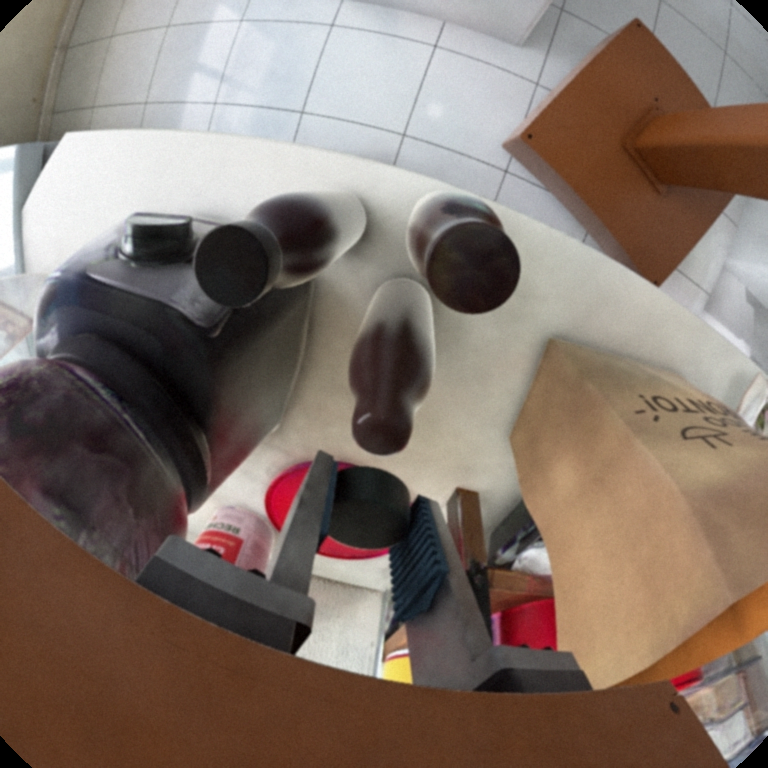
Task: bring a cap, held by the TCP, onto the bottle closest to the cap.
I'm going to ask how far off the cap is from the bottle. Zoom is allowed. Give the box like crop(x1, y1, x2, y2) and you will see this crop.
crop(280, 390, 460, 570)
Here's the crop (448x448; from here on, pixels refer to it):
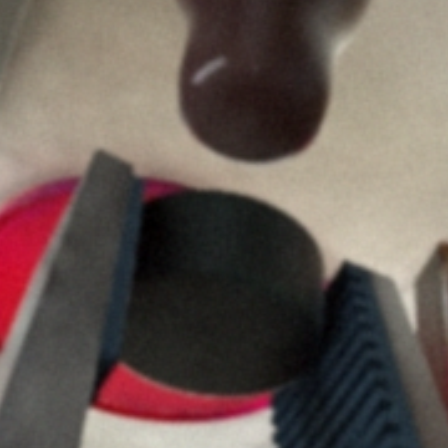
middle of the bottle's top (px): (249, 121)
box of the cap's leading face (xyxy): [113, 186, 324, 322]
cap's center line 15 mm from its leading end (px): (204, 342)
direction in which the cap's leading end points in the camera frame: [0.10, -0.54, 0.84]
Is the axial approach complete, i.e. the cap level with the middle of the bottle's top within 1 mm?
no
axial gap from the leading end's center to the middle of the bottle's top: 28.3 mm
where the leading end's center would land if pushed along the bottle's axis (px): (240, 137)
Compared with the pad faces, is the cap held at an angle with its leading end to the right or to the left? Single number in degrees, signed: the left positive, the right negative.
1.6
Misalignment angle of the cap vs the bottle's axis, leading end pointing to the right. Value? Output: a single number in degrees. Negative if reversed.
0.0
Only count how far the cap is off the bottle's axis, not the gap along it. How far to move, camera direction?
3.9 mm toward the camera.
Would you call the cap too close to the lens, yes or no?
No
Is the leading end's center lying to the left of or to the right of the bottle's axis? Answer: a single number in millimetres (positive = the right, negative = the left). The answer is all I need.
-1.0
